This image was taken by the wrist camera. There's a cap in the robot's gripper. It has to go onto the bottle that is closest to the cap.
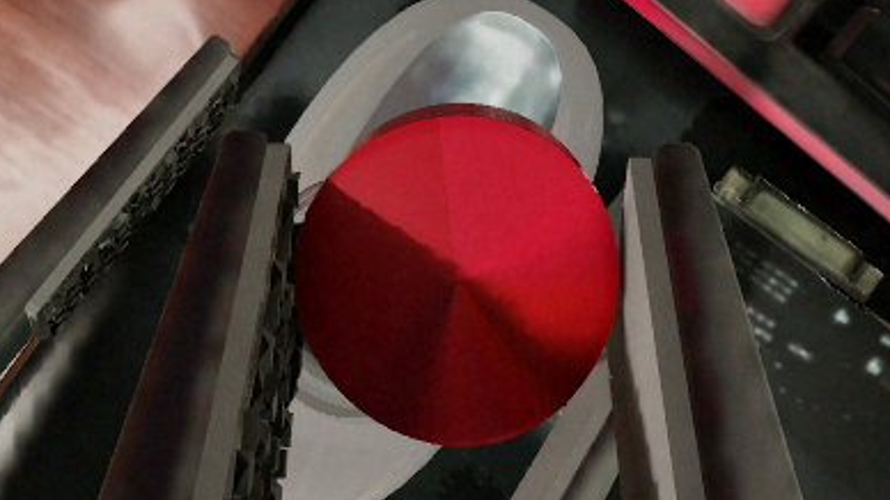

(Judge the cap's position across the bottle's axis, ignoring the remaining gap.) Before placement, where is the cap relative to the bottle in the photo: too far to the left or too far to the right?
It's too far to the right.

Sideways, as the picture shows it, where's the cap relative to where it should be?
Too far right

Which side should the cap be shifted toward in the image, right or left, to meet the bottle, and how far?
Left, 11 mm

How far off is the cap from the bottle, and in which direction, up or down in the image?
8 mm up

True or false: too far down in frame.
False

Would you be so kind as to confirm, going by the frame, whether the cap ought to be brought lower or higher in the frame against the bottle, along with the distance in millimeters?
Lower, 8 mm
